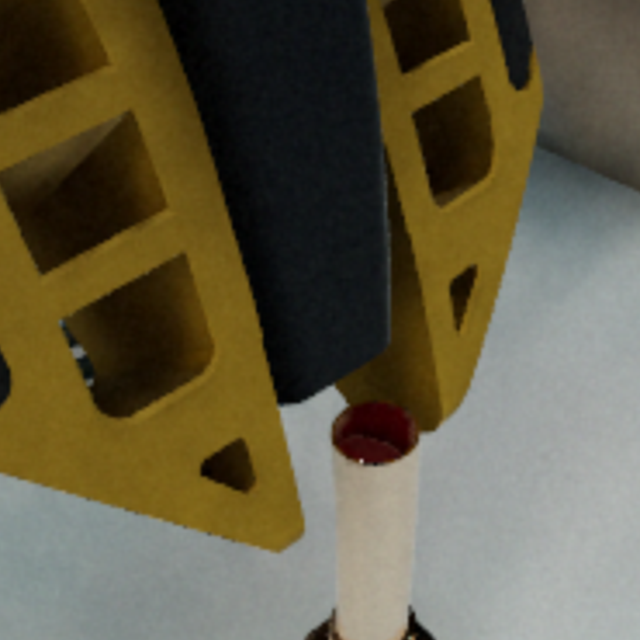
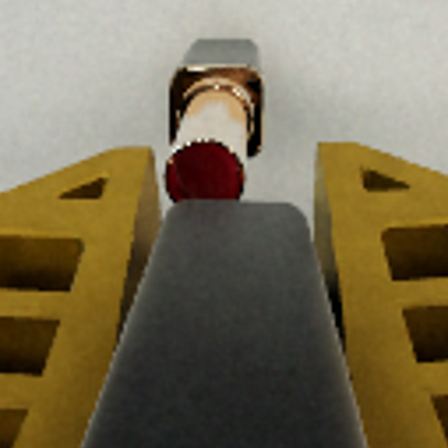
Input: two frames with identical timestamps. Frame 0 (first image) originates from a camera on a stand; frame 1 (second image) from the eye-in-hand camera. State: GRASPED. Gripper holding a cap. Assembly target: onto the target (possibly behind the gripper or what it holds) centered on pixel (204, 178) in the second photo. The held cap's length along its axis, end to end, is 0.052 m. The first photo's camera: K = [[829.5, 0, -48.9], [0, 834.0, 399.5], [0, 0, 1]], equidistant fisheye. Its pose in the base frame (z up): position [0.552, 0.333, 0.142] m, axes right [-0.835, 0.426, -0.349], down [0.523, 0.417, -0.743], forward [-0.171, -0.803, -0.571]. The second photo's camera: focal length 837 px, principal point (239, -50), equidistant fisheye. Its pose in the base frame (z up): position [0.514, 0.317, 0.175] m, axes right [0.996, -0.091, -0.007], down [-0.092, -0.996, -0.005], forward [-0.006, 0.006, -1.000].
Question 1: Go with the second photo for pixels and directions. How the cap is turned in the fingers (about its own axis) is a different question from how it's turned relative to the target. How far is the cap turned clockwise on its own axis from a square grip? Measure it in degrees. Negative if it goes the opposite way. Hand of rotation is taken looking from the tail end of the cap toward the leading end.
3

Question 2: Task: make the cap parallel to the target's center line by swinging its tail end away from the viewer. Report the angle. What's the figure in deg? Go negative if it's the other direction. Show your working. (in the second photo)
If it were straight, the cap would be seen about 21° from end-on
It's seen about 19° from end-on
Its tail end leans 21 - 19 = 2° toward the viewer, so its leading end points away from the viewer
So: 2

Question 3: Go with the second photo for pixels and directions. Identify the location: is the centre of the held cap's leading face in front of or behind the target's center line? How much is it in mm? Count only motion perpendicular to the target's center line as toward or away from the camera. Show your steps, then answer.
The second photo: leading end at (234, 269), target at (204, 178)
The first photo: leading end at (295, 336), target at (375, 430)
Let g be the gap along the axis, d the offset away from the second photo's camera, and s the offset to the right in the second photo
s ≈ 4.1 mm
In the second photo it looks 8.7 mm out along the axis: 0.27 g + 0.96 d - 0.08 s = 8.7
In the first photo it looks 8.9 mm out along the axis: 0.72 g + 0.55 d - 0.42 s = 8.9
Solving: g = 9.6 mm, d = 6.7 mm
So: Behind, 6.7 mm

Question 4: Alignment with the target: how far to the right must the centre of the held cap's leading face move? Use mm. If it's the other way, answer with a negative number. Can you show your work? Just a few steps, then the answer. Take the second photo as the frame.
Leading end at (234, 269), target at (204, 178)
Gap along the axis ≈ 9.7 mm
Pushed straight on, it lands at (235, 238)
Its miss has a component of 36.7 px to the right
Scale that way ≈ 8.95 px/mm
Offset = 36.7 / 8.95 = 4.1 mm
So: -4.1

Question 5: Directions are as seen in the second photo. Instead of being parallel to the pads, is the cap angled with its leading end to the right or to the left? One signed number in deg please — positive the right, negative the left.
0
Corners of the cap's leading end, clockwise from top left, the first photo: (188, 335), (303, 271), (404, 338), (282, 415)
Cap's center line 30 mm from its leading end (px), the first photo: (247, 24)
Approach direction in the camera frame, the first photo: [0.35, 0.74, 0.57]
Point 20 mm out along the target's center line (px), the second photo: (193, 237)
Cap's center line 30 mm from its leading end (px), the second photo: (228, 410)
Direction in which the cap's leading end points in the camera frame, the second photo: [0.01, 0.04, 1.00]
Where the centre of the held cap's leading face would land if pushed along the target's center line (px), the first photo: (304, 413)
